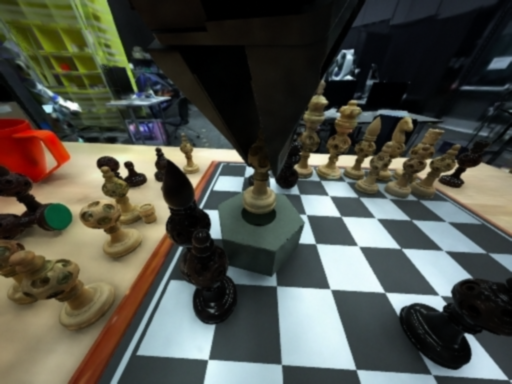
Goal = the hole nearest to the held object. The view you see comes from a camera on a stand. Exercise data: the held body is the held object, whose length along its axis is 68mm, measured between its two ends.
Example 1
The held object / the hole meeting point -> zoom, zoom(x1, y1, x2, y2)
zoom(190, 120, 350, 280)
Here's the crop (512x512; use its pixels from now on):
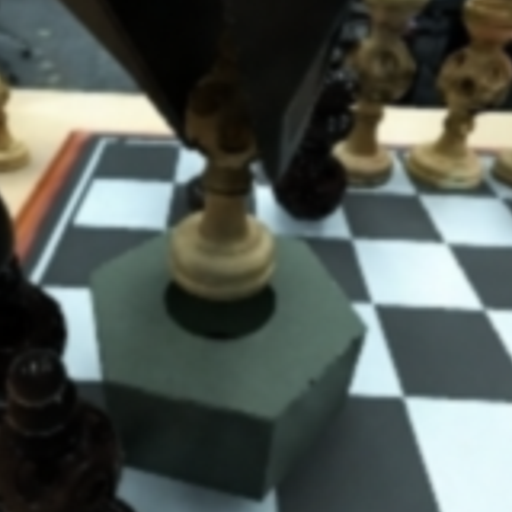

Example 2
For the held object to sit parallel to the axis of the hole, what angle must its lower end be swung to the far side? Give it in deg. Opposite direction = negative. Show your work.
If it were straight, the held object would be seen about 50° from end-on
It's seen about 50° from end-on
Its rear end leans 50 - 50 = 0°
Final answer: 0

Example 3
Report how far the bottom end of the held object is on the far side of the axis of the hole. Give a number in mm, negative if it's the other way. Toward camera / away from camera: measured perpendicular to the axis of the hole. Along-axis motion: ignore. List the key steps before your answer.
Lower end at [221, 267], hole at [220, 297]
Gap along the axis ≈ 4.7 mm
Pushed straight in, it lands at [221, 280]
Its miss has a component of 17.1 px to the far side
Scale that way ≈ 2.51 px/mm
Offset = 17.1 / 2.51 = 6.8 mm
Final answer: +6.8

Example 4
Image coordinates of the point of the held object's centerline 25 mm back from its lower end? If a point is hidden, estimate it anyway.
[227, 186]

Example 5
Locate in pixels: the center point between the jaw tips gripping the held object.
[239, 144]

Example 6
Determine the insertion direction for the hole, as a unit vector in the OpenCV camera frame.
[-0.03, 0.81, 0.58]

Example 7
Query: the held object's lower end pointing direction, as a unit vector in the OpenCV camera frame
[-0.04, 0.81, 0.58]

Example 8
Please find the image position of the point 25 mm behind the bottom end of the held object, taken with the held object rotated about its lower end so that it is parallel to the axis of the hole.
[226, 186]
